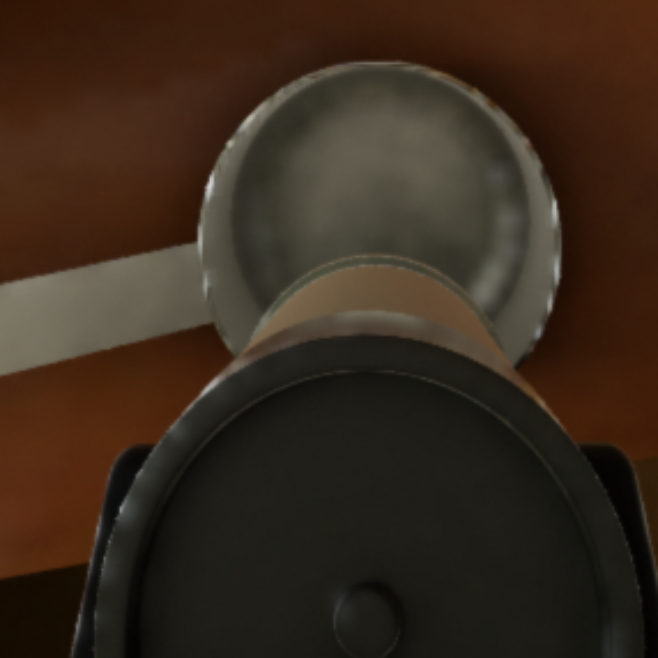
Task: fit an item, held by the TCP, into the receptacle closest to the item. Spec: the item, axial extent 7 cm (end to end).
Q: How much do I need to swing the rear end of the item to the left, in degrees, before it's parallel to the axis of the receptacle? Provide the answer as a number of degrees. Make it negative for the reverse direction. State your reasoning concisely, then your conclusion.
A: Leading end at [375, 395]
50 mm back along its center line: [371, 522]
If it were straight, that would be at [366, 625]
The difference has a component of 4.2 px to the right
At about 13.3 px/mm, that's 4.2 / 13.3 = 0.3 mm
Its rear end leans asin(0.3 / 50) = 0° that way
Final answer: 0

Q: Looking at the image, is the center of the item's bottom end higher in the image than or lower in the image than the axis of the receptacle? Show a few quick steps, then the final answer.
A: Leading end at [375, 395], receptacle at [378, 243]
Gap along the axis ≈ 26.9 mm
Pushed straight in, it lands at [378, 332]
Its miss has a component of 89.3 px toward the bottom of the picture
Scale that way ≈ 6.95 px/mm
Offset = 89.3 / 6.95 = 12.8 mm
Final answer: Lower

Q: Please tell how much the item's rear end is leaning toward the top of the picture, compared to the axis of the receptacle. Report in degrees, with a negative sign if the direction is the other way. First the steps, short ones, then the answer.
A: Leading end at [375, 395]
50 mm back along its center line: [371, 522]
If it were straight, that would be at [366, 625]
The difference has a component of 99.3 px toward the top of the picture
At about 14.13 px/mm, that's 99.3 / 14.13 = 7.0 mm
Its rear end leans asin(7.0 / 50) = 8° that way, so its leading end points toward the bottom of the picture
Final answer: 8
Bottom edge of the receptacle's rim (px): [378, 428]
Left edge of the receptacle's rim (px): [202, 242]
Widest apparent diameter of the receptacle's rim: 363 px
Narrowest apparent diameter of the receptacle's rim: 351 px
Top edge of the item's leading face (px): [375, 253]
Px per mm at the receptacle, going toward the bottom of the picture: 6.9
